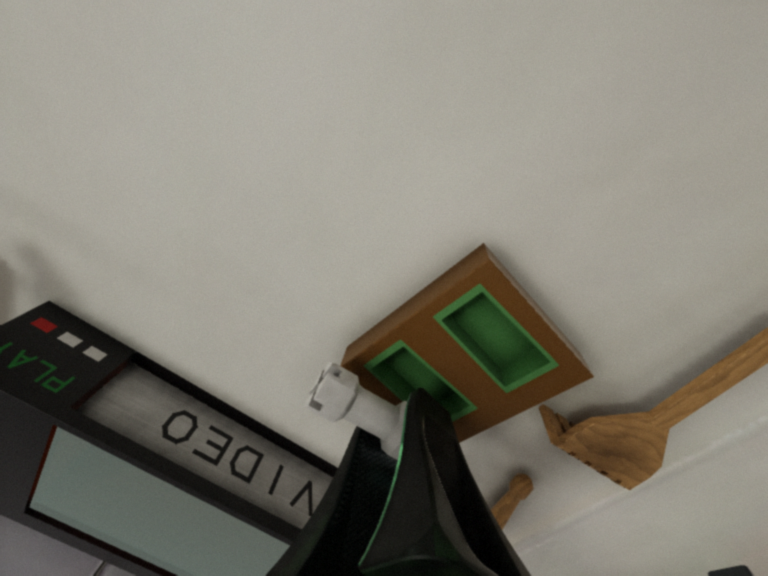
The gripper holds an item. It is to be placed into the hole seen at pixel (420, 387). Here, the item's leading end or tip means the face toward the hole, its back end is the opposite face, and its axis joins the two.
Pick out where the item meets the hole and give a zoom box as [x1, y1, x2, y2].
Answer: [250, 220, 550, 520]
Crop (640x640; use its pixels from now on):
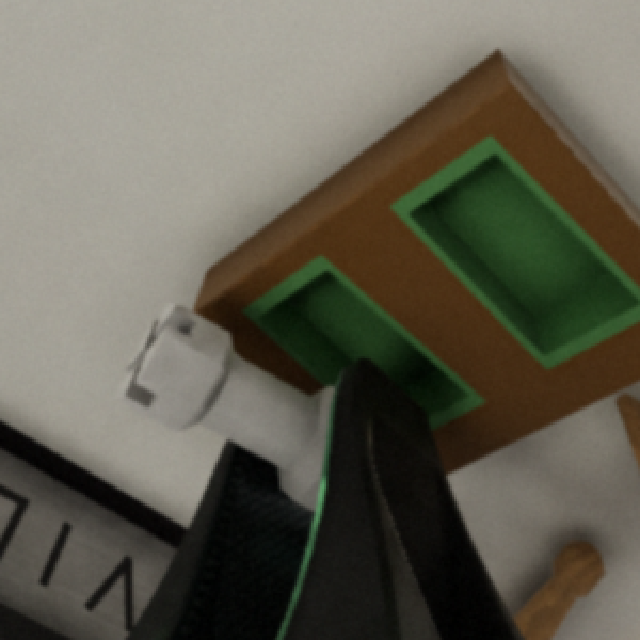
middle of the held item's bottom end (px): (255, 362)
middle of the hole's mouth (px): (362, 358)
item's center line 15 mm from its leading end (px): (243, 420)
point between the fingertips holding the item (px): (333, 424)
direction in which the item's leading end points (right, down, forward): [0.12, -0.48, 0.87]
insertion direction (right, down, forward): [0.13, -0.47, 0.87]
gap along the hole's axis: 12.5 mm
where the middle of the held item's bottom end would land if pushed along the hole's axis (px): (264, 321)
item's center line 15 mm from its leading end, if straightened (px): (242, 420)
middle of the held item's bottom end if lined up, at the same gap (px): (360, 401)
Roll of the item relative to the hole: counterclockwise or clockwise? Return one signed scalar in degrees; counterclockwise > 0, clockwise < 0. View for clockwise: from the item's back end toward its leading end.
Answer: +13
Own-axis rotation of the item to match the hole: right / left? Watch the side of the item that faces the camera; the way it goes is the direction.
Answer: right
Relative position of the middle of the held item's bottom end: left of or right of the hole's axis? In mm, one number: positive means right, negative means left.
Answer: -22.7
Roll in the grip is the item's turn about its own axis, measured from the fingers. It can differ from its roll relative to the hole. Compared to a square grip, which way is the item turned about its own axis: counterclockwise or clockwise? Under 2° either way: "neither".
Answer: counterclockwise
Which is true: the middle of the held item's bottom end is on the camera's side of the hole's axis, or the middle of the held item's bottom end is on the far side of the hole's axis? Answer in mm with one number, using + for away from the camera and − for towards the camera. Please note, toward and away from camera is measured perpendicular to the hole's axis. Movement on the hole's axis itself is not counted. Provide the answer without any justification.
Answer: -6.1
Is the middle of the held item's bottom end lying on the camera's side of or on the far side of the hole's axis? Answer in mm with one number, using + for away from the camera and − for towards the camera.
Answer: -6.1
